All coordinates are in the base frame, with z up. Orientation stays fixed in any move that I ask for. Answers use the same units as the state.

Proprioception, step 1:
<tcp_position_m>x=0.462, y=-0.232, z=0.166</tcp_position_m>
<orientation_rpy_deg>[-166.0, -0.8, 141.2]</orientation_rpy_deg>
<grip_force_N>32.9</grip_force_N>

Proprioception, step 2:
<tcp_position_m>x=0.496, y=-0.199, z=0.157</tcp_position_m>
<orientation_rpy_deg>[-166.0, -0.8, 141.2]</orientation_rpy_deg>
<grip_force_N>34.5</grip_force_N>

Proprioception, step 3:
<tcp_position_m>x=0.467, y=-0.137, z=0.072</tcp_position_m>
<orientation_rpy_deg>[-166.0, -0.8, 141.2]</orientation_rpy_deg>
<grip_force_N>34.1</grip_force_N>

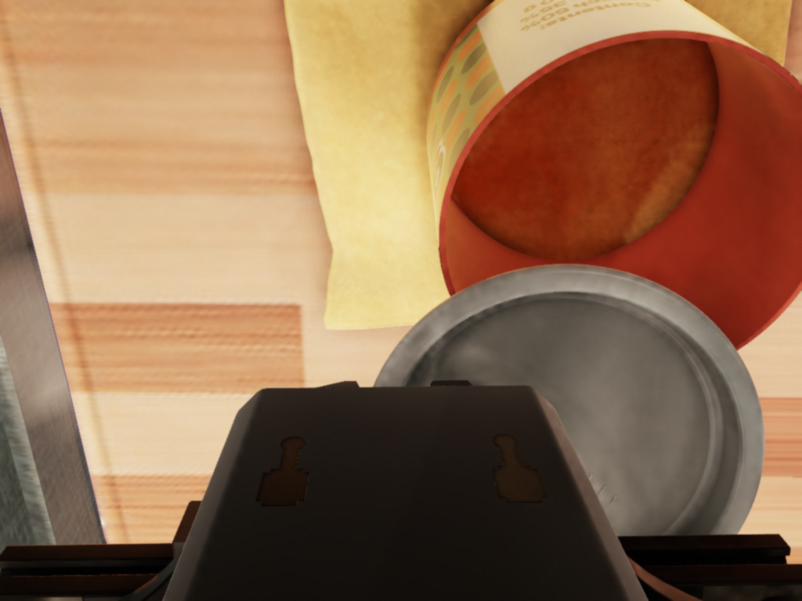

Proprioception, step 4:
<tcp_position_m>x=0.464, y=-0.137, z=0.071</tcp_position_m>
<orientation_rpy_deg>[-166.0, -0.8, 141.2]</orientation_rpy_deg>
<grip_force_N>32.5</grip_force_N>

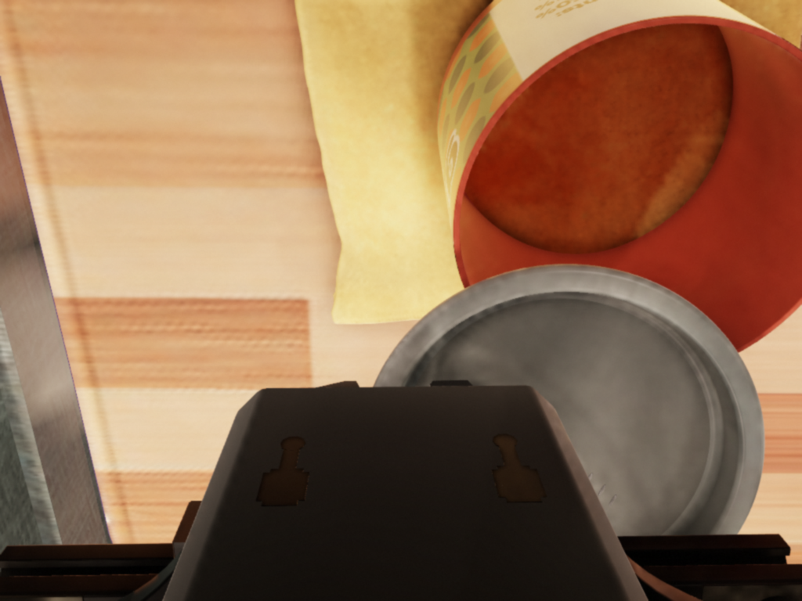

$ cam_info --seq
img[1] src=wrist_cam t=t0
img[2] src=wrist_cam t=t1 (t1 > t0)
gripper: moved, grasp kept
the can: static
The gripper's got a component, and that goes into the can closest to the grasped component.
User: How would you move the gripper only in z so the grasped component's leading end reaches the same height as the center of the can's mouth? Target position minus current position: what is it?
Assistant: x=0.000, y=0.000, z=-0.009
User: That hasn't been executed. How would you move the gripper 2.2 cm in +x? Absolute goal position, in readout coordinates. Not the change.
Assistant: x=0.486, y=-0.137, z=0.071
